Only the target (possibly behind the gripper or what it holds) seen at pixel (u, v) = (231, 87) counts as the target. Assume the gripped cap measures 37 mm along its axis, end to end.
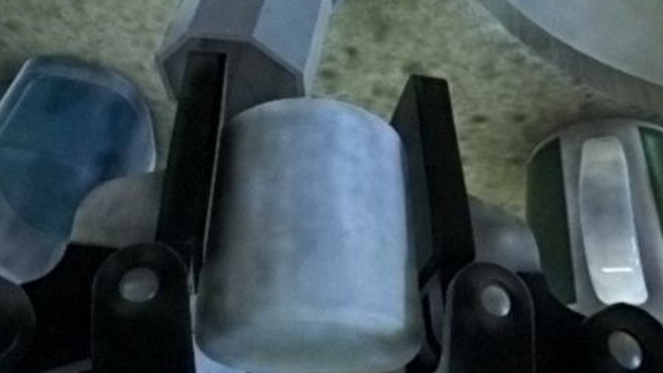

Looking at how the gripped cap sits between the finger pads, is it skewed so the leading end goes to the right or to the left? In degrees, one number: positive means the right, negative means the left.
1
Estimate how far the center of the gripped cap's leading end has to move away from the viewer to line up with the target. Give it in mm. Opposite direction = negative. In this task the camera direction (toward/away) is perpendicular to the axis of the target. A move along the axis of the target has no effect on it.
-2
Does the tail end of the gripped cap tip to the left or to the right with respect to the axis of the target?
right
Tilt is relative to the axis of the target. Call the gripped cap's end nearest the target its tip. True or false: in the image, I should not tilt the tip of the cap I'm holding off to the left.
True
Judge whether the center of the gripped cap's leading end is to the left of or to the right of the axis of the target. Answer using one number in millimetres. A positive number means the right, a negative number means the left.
17
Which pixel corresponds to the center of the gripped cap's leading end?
[310, 150]
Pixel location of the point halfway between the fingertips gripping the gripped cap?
[312, 92]
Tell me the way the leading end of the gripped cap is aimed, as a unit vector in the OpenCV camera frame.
[0.00, -0.79, 0.61]
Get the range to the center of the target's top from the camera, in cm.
11.3 cm
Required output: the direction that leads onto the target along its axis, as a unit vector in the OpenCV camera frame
[0.15, -0.77, 0.62]
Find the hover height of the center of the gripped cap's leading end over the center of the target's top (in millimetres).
8
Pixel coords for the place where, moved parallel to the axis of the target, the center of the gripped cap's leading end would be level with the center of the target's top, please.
[317, 118]
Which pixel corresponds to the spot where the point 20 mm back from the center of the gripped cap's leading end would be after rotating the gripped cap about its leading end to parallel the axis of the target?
[289, 248]
